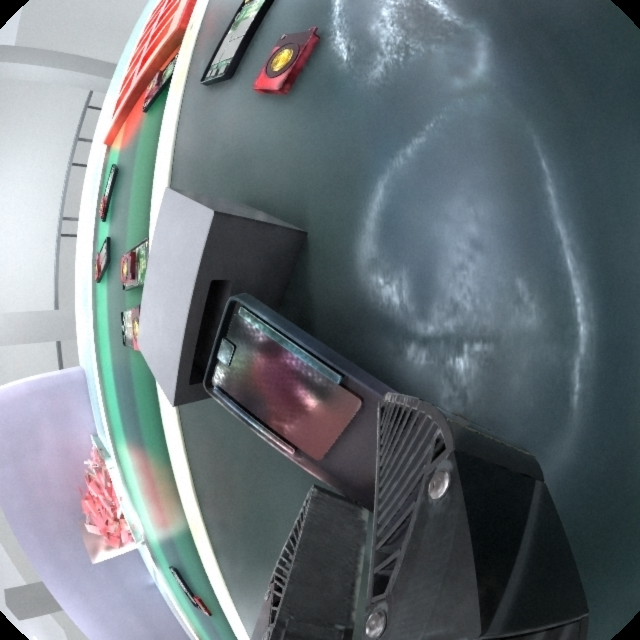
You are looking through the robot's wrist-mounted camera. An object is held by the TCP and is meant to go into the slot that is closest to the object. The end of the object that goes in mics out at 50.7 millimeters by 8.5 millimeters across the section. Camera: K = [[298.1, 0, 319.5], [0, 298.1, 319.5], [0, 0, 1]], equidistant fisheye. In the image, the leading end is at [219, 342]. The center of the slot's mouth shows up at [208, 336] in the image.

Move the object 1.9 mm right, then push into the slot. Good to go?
Not yet. That move goes the wrong way. Tilt the object's tail end 8° left and 15° to the near side, pivoting on its leading end. Move the object 1.9 mm left. Then push it straight in.
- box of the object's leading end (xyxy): [201, 292, 240, 384]
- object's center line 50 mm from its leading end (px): [316, 415]
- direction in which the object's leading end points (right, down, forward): [-0.81, -0.53, 0.24]
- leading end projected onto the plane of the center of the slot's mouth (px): [211, 333]
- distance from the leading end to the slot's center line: 1.9 mm
